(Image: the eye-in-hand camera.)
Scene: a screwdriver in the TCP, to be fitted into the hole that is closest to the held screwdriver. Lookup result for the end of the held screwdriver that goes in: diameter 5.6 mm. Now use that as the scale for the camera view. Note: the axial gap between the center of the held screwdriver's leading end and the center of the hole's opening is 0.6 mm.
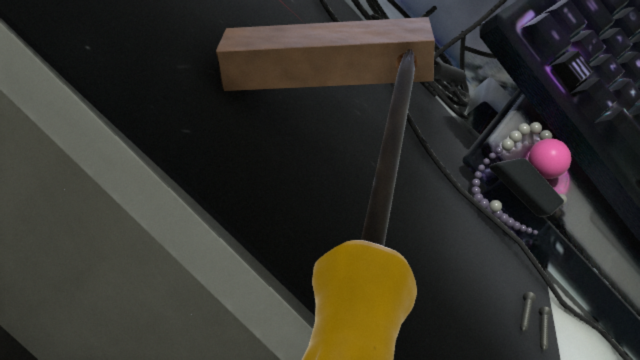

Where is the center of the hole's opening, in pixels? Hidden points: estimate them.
(406, 62)
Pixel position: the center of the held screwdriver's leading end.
(410, 50)
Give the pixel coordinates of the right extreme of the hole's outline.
(417, 60)
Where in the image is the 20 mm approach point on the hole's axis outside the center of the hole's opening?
(410, 85)
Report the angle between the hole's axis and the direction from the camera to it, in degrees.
24
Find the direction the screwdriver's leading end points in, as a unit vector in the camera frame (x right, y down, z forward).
[0.20, -0.64, 0.74]
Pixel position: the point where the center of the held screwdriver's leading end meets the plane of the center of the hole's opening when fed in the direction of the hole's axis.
(410, 49)
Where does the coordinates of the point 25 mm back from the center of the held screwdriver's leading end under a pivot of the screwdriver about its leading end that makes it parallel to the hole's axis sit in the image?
(415, 79)
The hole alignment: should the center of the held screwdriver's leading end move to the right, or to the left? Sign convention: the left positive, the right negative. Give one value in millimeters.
2
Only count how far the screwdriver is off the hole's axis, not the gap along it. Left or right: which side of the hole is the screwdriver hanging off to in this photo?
right
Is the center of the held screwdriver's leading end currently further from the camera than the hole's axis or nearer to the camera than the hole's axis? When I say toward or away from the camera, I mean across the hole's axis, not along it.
Nearer
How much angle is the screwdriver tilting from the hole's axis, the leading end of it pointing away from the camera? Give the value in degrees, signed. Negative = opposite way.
-4
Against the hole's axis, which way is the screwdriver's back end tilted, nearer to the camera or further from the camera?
Further
